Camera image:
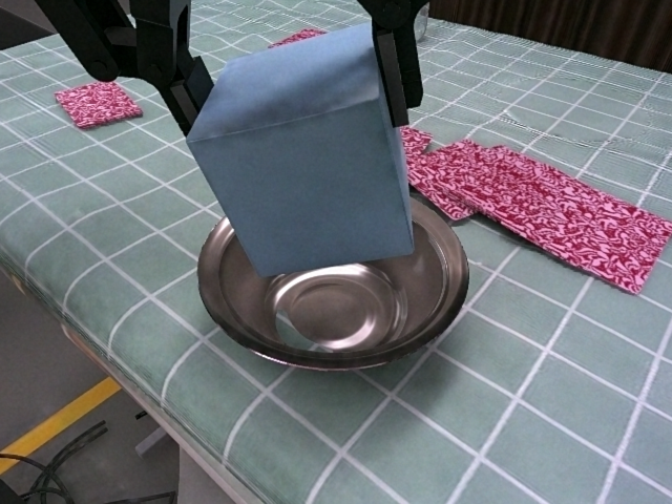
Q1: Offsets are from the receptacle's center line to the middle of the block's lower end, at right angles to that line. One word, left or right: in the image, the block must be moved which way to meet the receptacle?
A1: left

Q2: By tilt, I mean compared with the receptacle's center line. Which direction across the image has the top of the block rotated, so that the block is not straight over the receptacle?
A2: Left

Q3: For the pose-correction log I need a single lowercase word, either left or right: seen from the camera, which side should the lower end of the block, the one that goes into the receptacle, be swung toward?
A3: left
